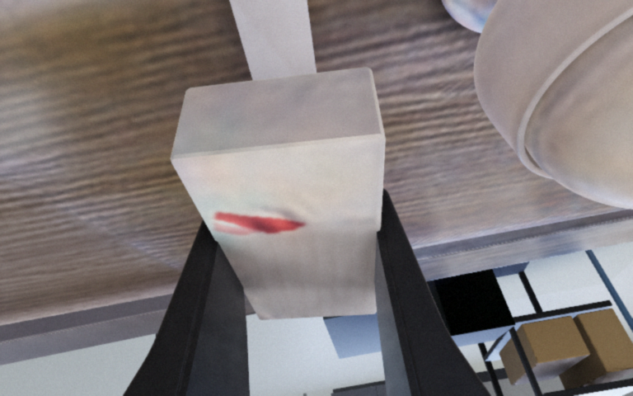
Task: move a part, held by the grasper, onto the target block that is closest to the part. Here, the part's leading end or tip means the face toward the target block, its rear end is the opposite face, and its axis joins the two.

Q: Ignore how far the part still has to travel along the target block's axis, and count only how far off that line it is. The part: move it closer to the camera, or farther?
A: Closer

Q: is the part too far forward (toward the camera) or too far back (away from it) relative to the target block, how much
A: too far back, 1.7 mm

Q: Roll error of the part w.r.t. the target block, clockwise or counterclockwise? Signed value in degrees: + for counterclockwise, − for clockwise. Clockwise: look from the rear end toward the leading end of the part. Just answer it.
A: -1

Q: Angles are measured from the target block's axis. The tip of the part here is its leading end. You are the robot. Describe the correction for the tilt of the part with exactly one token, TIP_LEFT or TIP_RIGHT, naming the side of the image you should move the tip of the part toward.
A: TIP_LEFT

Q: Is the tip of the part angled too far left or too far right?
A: Too far right

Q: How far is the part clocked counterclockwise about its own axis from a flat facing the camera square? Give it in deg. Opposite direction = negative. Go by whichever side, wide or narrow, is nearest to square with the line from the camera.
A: 8

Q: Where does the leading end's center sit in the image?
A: (300, 195)

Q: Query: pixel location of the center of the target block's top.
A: (289, 99)

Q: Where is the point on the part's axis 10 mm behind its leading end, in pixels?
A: (300, 236)

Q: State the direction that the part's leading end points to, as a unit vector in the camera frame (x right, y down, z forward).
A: [-0.02, -0.80, 0.60]

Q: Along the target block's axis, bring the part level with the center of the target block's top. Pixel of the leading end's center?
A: (288, 105)
